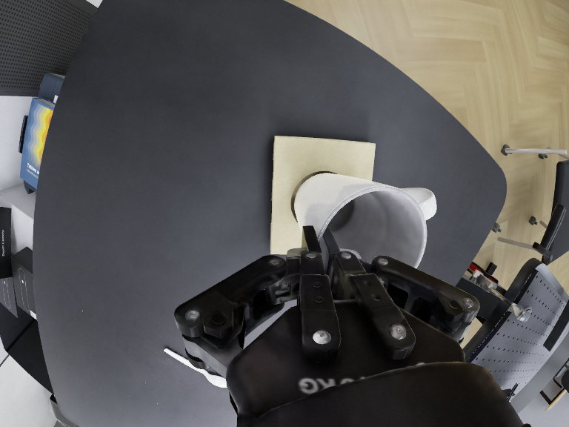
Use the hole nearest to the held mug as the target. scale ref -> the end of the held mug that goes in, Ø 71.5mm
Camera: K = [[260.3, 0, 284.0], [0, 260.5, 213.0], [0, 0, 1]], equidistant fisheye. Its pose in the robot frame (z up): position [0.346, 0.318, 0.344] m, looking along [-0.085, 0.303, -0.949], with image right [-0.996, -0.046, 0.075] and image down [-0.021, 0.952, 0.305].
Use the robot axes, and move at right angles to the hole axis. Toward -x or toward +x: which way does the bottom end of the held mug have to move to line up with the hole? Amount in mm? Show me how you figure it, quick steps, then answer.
Move to the right ≈ -0.7 mm, along [-1.00, -0.05, 0.00]
Move toward the bottom of the picture ≈ 0.8 mm, along [-0.05, 1.00, 0.00]
x: -0.7 × -1.0 + 0.8 × -0.05 = 0.7 mm
Answer: 0.7 mm +x
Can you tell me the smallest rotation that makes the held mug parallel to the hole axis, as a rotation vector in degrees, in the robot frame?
[-2, 2, 0]
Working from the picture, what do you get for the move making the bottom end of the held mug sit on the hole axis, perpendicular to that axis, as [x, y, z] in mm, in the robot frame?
[0.7, 0.9, 0.0]
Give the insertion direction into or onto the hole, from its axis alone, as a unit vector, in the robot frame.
[0.00, 0.00, -1.00]
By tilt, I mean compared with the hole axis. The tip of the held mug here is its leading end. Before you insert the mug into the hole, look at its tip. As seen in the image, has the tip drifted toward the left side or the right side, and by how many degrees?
The left side, 2 degrees
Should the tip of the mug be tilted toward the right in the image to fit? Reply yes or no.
yes
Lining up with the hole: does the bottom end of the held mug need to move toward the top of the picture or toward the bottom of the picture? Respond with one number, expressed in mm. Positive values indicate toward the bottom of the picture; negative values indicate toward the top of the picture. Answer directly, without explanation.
0.8
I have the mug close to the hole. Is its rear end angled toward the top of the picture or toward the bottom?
Top
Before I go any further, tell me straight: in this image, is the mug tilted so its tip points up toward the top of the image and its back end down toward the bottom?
No
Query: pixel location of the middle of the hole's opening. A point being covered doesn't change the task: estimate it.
[323, 203]
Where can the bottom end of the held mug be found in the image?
[324, 203]
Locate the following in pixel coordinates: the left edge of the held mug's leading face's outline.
[294, 204]
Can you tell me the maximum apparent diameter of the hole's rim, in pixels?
65
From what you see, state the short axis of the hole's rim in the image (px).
61
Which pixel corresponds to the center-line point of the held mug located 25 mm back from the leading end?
[331, 209]
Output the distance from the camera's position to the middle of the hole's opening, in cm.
29.2 cm
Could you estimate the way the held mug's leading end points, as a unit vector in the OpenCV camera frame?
[-0.11, -0.27, 0.96]
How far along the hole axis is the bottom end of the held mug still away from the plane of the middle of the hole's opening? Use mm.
Can't tell exactly from this far: about 0 to 25 mm. A closer look would help.
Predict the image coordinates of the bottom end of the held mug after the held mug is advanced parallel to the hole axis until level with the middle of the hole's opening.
[323, 202]
